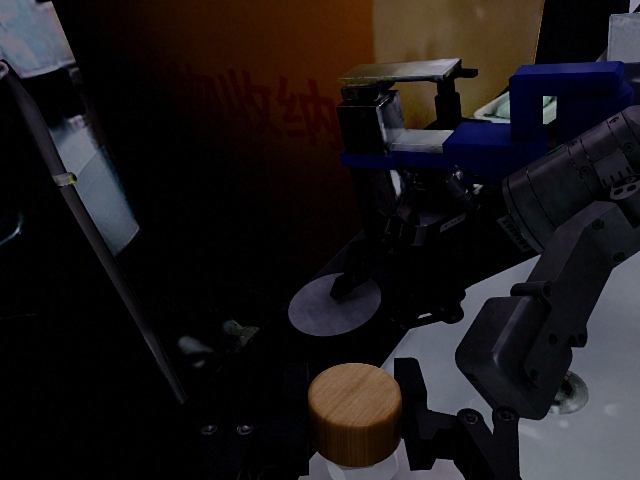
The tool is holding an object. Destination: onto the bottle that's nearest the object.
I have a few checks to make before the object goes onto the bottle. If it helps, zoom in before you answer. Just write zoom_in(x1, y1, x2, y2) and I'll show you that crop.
zoom_in(270, 320, 430, 480)
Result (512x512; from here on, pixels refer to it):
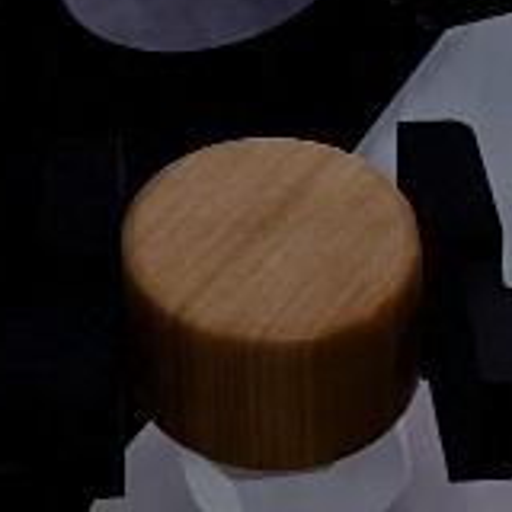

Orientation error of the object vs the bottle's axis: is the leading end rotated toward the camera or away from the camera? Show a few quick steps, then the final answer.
Leading end at [273, 355]
10 mm back along its center line: [270, 279]
If it were straight, that would be at [253, 292]
The difference has a component of 8.7 px away from the camera
At about 8.14 px/mm, that's 8.7 / 8.14 = 1.1 mm
Its rear end leans asin(1.1 / 10) = 6° that way, so its leading end points toward the camera
Final answer: Toward

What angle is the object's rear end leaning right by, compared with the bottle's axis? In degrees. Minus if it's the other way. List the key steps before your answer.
Leading end at [273, 355]
10 mm back along its center line: [270, 279]
If it were straight, that would be at [253, 292]
The difference has a component of 20.7 px right
At about 10.11 px/mm, that's 20.7 / 10.11 = 2.0 mm
Its rear end leans asin(2.0 / 10) = 12° that way, so its leading end points left
Final answer: 12
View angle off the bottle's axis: 37 degrees
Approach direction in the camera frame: [0.23, 0.82, 0.53]
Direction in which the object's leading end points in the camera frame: [0.05, 0.91, 0.41]
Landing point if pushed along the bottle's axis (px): [279, 376]
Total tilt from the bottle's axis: 13 degrees
